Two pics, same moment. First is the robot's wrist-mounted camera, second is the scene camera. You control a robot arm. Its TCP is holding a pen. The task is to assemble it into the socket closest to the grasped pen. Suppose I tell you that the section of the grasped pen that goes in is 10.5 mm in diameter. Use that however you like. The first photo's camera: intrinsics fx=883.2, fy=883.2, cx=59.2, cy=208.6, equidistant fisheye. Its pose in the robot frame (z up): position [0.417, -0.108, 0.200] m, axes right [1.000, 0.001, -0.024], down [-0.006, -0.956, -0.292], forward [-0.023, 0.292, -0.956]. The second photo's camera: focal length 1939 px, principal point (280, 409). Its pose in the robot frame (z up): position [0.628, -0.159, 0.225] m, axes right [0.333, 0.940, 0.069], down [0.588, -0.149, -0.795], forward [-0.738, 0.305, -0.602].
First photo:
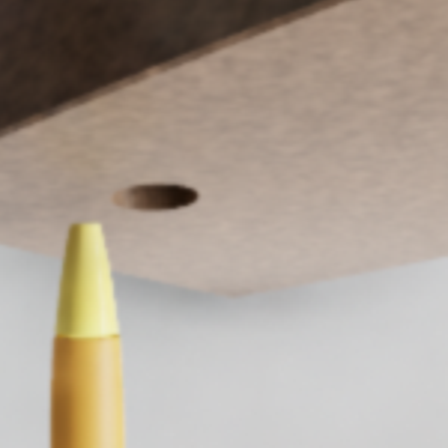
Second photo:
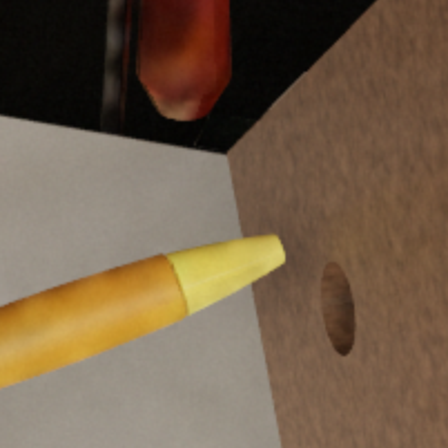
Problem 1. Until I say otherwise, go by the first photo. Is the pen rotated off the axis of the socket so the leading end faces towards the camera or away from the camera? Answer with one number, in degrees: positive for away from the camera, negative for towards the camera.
-14
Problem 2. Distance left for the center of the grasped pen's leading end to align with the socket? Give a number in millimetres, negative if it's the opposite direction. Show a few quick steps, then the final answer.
Leading end at (85, 223), socket at (154, 198)
Gap along the axis ≈ 5.0 mm
Pushed straight in, it lands at (84, 189)
Its miss has a component of 69.8 px left
Scale that way ≈ 6.97 px/mm
Offset = 69.8 / 6.97 = 10.0 mm
Answer: -10.0
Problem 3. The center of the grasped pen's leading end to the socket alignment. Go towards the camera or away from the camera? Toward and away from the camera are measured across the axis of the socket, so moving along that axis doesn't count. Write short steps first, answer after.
The first photo: leading end at (85, 223), socket at (154, 198)
The second photo: leading end at (280, 247), socket at (337, 308)
Let g be the gap along the axis, d the offset away from the first photo's camera, and s the offset to the right in the first photo
s ≈ -10.0 mm
In the first photo it looks 3.2 mm out along the axis: 0.95 g + 0.3 d + 0.01 s = 3.2
In the second photo it looks -9.4 mm across the axis (down is positive): 0.83 d + 0.55 s = -9.4
Solving: g = 5.0 mm, d = -4.7 mm
Answer: away
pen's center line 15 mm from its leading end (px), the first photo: (86, 331)
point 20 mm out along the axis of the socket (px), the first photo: (158, 334)
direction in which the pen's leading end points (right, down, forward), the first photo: [-0.01, -1.00, 0.05]
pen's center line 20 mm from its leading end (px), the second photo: (144, 296)
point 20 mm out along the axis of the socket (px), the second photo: (197, 328)
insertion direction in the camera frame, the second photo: [0.94, -0.15, 0.31]
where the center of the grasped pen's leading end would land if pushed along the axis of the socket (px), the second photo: (314, 243)
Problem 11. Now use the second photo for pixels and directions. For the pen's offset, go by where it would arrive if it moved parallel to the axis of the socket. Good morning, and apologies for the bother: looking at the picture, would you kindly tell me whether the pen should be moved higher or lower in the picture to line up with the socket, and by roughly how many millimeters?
Lower, by 9.3 mm
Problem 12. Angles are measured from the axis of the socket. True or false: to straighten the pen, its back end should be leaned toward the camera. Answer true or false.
true
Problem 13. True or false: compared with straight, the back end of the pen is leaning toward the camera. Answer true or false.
false
